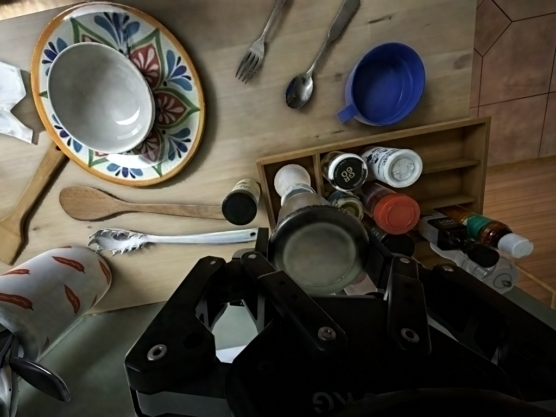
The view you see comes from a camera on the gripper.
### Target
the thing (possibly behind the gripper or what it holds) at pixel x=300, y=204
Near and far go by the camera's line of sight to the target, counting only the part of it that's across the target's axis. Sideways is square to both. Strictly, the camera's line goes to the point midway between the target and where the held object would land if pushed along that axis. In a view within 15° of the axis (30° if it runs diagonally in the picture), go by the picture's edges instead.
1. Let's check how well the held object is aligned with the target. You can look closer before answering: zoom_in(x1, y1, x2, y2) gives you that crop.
zoom_in(240, 160, 390, 310)
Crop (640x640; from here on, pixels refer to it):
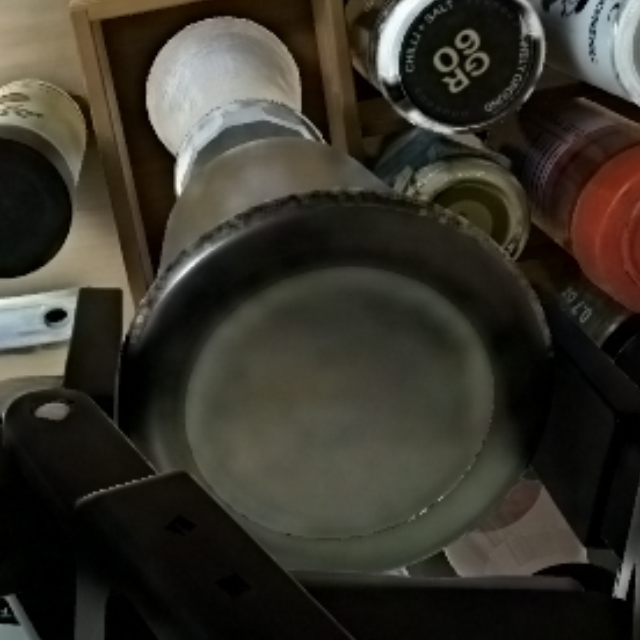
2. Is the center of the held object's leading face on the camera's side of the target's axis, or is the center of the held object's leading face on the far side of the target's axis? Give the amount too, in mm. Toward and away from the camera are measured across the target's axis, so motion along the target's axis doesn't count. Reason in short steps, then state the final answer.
Leading end at (279, 249), target at (257, 189)
Gap along the axis ≈ 80.2 mm
Pushed straight on, it lands at (244, 151)
Its miss has a component of 40.2 px towards the camera
Scale that way ≈ 3.36 px/mm
Offset = 40.2 / 3.36 = 12.0 mm
Answer: Camera's side, 12.0 mm
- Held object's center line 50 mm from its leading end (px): (323, 365)
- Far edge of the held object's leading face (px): (315, 347)
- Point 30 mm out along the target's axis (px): (269, 223)
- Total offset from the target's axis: 11.9 mm
